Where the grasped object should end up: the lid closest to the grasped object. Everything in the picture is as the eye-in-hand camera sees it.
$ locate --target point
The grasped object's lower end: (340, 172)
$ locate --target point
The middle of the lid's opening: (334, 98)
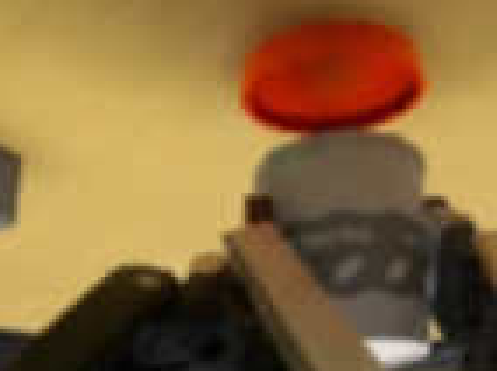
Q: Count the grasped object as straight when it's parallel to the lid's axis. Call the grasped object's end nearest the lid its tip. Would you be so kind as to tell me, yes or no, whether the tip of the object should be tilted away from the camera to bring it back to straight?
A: No
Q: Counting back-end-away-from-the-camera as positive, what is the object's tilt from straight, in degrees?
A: -7 degrees
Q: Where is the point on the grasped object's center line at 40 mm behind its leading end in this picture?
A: (351, 320)
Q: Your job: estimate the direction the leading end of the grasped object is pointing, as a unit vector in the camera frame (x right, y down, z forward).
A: [0.02, -0.84, 0.54]
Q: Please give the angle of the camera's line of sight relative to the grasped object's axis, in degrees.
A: 63 degrees
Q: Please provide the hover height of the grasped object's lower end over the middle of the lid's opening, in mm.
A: 21.7 mm
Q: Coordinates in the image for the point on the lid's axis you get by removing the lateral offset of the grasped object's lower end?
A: (341, 172)
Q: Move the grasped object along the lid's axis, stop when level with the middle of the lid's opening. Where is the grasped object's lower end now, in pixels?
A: (333, 98)
